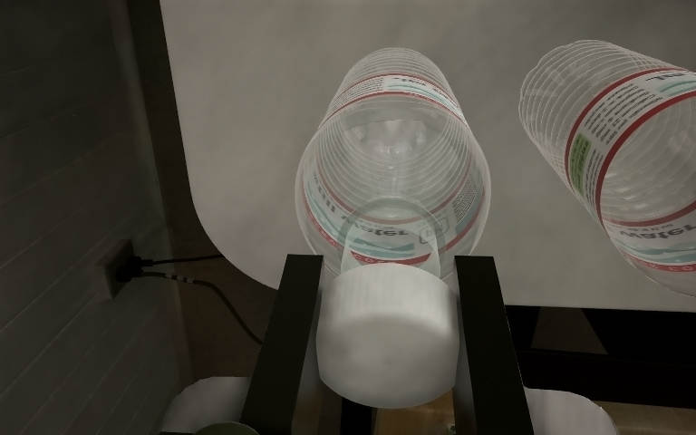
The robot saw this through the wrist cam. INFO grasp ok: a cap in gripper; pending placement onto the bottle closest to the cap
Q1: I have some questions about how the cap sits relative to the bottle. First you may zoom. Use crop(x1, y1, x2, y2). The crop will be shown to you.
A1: crop(180, 65, 550, 435)
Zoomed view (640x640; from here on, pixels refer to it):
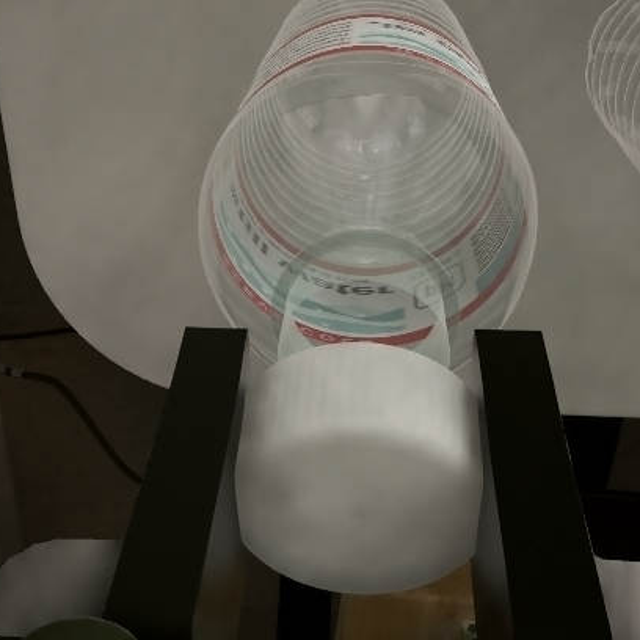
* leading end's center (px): [359, 437]
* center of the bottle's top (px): [364, 319]
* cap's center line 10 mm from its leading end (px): [357, 510]
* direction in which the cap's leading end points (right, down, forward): [0.08, -0.58, 0.81]
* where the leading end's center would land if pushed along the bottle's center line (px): [364, 288]
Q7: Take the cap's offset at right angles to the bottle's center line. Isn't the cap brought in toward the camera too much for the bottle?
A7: Yes
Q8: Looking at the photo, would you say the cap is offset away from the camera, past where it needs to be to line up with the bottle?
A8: No
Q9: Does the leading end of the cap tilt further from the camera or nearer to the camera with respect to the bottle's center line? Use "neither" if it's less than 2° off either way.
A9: nearer
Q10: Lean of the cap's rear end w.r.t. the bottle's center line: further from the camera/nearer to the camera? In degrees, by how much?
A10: further, 11°
